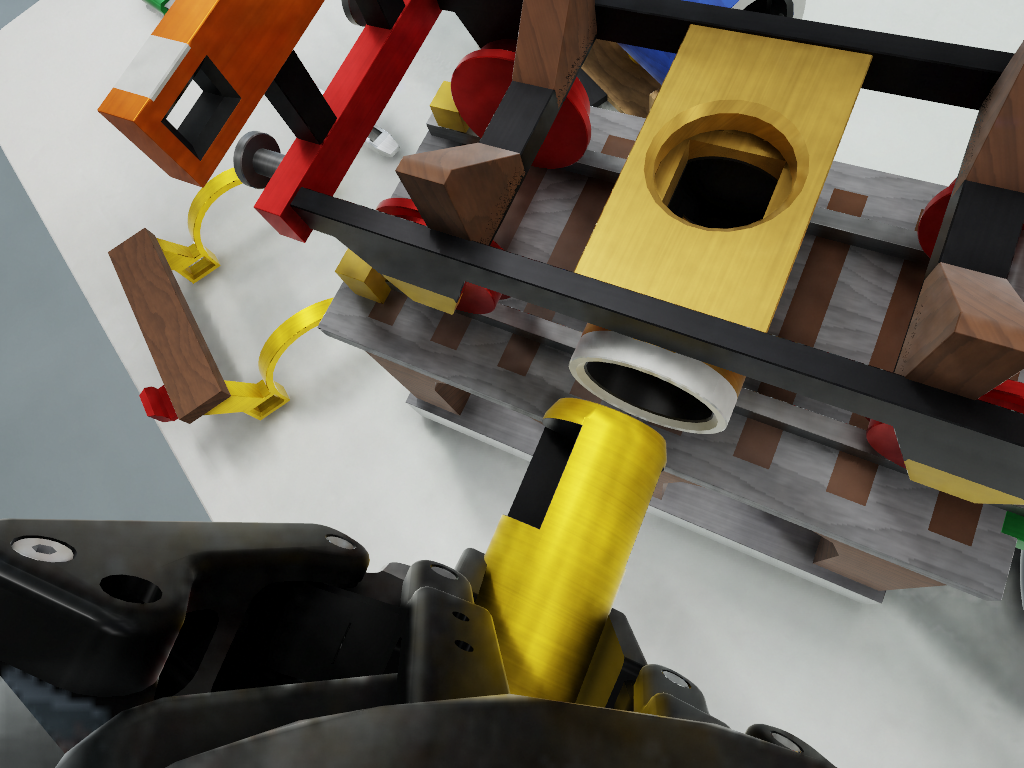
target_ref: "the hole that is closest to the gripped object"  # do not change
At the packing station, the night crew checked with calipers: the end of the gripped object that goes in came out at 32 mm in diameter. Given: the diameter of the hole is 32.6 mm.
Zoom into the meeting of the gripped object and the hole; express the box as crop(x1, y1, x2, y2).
crop(250, 160, 800, 710)
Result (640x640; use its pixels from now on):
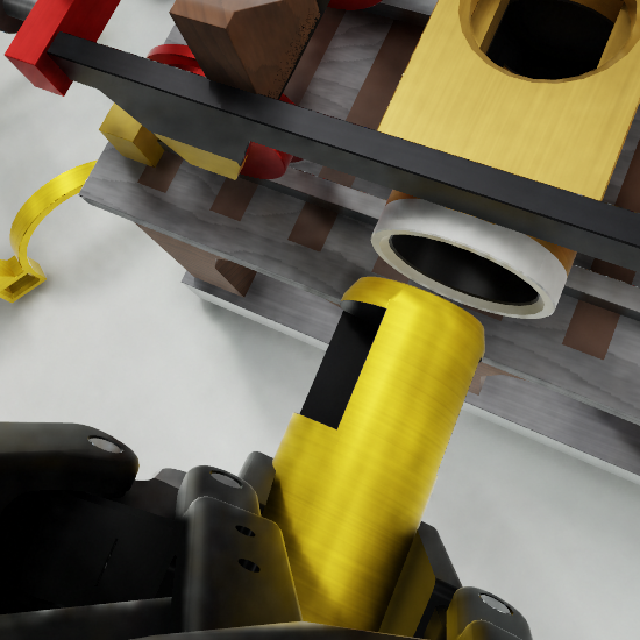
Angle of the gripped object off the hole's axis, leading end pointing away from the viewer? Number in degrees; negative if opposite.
0
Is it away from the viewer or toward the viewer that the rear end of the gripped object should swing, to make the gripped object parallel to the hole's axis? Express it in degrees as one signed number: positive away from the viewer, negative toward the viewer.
0
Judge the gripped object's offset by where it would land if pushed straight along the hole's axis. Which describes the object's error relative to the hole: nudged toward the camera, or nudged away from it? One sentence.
It's nudged away from the camera.
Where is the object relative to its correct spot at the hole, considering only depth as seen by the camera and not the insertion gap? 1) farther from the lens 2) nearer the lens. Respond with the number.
1
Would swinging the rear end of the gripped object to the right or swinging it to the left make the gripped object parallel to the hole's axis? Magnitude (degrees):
1° left
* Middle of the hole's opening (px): (459, 274)
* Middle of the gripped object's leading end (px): (420, 305)
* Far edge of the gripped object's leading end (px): (415, 317)
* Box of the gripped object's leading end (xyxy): [356, 274, 486, 333]
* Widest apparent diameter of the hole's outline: 167 px
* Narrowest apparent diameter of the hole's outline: 44 px
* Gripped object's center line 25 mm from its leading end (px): (376, 413)
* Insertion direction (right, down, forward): [0.42, -0.89, 0.21]
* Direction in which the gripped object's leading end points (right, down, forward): [0.40, -0.89, 0.21]
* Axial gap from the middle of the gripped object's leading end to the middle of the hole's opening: 8.7 mm
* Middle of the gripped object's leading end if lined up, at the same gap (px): (443, 311)
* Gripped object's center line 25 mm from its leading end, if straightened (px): (374, 412)
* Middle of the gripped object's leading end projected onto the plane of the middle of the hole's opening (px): (435, 268)
